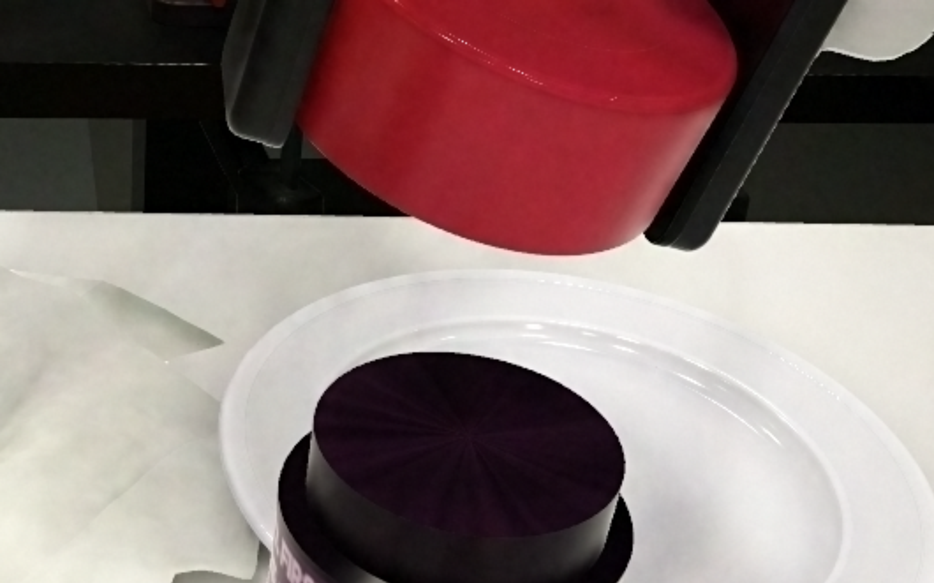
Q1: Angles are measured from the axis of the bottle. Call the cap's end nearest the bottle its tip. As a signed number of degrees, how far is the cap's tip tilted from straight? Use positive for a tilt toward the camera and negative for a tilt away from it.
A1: -7°
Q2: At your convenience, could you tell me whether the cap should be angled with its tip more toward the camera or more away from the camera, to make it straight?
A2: Toward
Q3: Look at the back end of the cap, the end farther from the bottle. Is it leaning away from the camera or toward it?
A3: Toward it
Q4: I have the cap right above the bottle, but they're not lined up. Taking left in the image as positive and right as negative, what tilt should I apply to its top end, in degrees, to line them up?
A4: 14°
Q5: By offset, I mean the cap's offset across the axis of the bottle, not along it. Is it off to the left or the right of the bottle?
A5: left
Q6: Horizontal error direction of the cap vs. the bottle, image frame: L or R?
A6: L
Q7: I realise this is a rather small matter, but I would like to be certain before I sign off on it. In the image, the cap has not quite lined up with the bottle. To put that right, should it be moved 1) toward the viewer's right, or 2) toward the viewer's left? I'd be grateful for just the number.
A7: 1
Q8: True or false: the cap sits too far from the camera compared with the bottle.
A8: True
